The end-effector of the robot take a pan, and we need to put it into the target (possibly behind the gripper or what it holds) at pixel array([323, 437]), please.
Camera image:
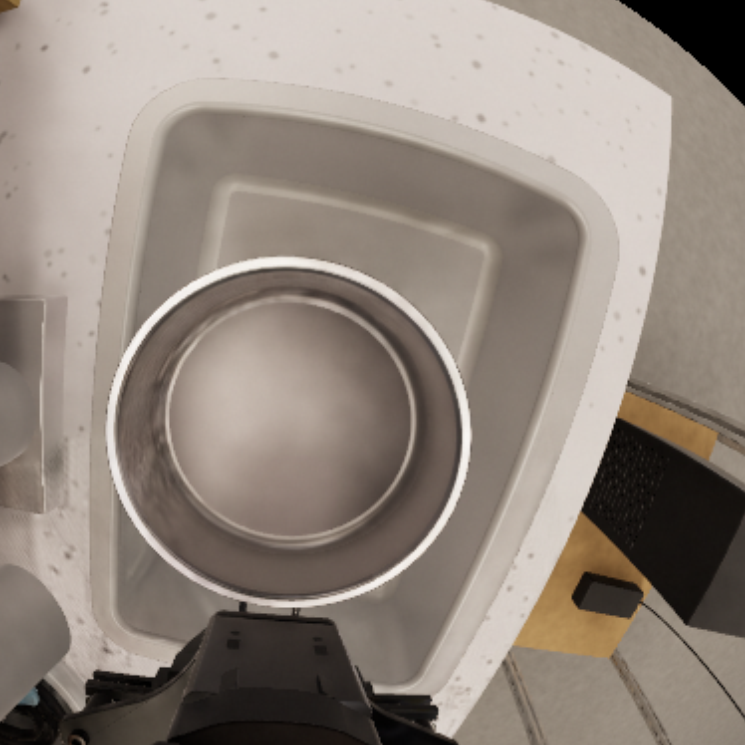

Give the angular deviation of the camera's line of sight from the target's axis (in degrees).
15.5
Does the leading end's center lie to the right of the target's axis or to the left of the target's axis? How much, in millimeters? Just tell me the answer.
11.6 mm left
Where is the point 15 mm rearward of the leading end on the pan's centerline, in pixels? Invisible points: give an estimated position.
(288, 436)
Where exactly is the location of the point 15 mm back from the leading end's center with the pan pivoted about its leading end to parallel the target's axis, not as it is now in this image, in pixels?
(286, 437)
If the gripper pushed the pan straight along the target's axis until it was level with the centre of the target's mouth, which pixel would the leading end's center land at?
(293, 409)
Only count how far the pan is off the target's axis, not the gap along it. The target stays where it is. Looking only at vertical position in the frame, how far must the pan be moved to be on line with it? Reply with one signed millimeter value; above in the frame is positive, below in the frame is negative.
-10.2 mm
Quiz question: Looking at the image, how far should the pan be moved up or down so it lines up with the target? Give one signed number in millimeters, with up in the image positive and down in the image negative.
-10.2 mm
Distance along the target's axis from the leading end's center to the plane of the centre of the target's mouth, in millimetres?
Unclear from this far: roughly 17 to 35 mm. A closer look would help.
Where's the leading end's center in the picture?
(289, 425)
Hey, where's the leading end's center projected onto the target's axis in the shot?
(324, 457)
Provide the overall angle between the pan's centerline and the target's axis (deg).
2.4
